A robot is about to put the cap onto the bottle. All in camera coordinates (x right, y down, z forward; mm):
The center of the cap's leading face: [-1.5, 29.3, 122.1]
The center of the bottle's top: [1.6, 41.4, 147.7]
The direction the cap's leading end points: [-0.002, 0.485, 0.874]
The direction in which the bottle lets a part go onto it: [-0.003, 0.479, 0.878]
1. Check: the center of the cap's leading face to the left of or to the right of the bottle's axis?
Left
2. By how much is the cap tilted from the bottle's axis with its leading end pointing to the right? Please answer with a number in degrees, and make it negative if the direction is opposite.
0.1
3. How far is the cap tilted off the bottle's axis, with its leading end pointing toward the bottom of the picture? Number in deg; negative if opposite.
0.4
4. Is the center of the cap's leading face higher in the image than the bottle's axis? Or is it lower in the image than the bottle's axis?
Lower
